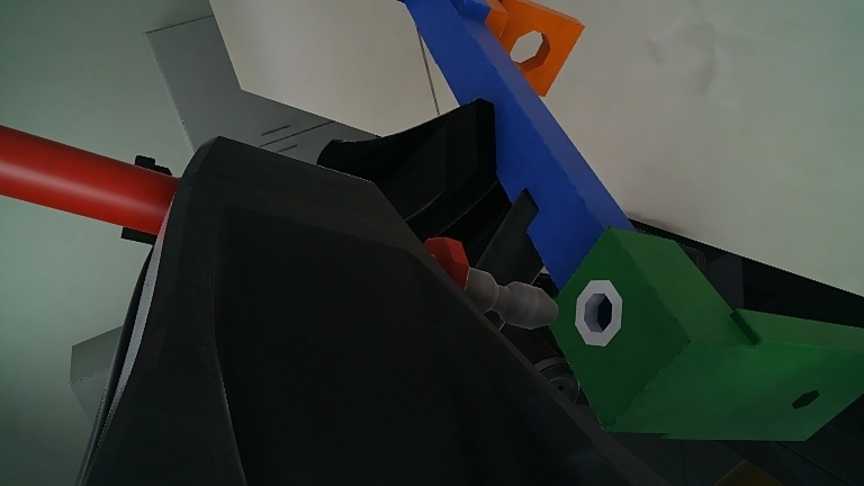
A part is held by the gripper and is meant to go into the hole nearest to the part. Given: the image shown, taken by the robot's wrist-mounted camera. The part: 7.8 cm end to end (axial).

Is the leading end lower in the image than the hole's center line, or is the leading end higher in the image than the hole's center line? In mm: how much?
Lower, 1.1 mm

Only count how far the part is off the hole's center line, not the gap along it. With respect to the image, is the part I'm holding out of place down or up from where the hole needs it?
down

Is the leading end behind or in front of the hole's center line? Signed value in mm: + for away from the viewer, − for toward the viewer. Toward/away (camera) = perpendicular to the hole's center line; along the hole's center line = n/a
-9.2

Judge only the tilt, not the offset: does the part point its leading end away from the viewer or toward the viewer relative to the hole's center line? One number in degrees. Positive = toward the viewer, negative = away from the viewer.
-1

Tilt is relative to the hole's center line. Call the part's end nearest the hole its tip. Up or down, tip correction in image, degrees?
Up 6°

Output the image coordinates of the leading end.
(552, 313)

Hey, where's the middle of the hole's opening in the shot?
(598, 312)

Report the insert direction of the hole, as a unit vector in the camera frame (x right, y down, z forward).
[0.87, 0.15, 0.46]

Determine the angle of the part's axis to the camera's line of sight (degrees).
51°

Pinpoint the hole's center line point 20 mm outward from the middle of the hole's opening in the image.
(501, 299)

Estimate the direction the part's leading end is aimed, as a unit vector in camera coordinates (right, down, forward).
[0.85, 0.26, 0.46]

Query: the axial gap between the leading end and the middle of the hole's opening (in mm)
17.2 mm

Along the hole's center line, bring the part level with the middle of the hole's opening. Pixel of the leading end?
(638, 324)
